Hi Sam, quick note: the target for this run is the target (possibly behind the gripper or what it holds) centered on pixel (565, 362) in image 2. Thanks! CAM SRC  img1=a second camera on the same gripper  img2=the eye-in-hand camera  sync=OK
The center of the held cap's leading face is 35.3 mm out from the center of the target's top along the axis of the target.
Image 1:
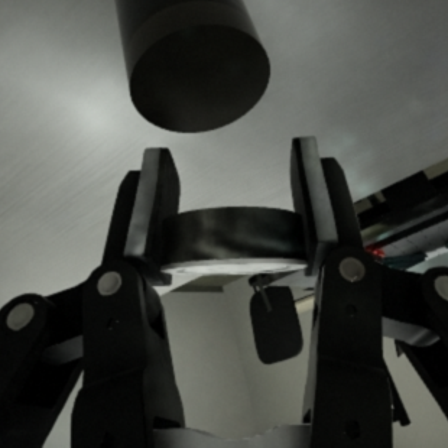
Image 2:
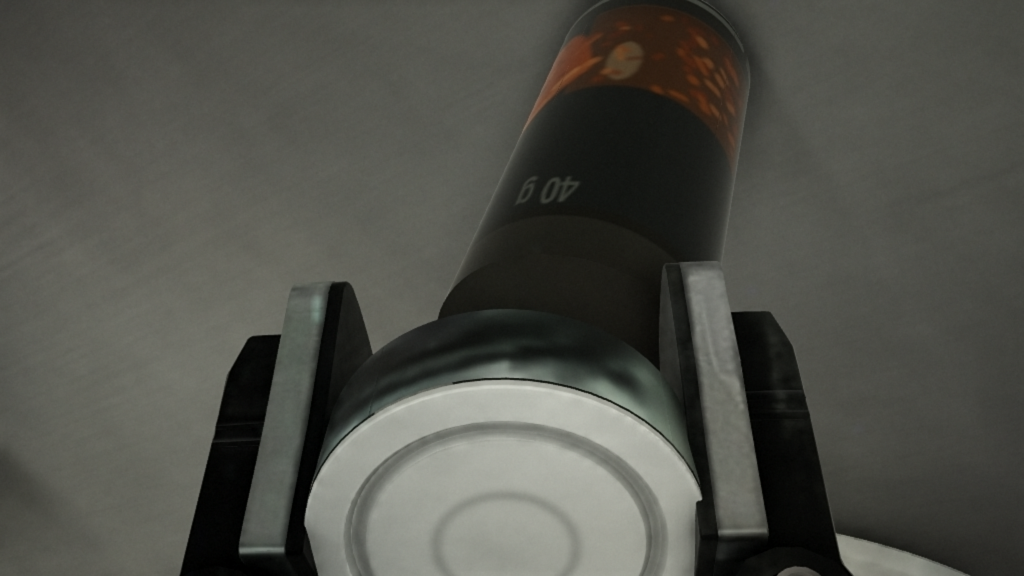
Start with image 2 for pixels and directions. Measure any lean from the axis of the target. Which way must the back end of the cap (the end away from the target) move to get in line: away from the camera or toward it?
Away from the camera

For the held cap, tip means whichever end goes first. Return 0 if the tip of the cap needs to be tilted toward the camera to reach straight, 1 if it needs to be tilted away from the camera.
0

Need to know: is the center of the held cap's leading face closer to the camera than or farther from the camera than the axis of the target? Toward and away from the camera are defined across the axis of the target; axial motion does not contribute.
closer

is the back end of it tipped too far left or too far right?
right

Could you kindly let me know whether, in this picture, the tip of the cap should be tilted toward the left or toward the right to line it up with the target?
The tip should be tilted toward the right.
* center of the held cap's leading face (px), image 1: (233, 223)
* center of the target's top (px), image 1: (203, 87)
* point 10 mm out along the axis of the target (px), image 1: (211, 114)
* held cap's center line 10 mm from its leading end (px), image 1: (234, 259)
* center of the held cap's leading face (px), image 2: (508, 465)
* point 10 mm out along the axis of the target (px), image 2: (550, 411)
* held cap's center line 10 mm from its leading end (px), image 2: (506, 529)
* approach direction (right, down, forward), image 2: [0.25, -0.64, 0.73]
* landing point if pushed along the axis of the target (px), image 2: (574, 266)
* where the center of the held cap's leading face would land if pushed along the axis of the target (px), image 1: (206, 128)
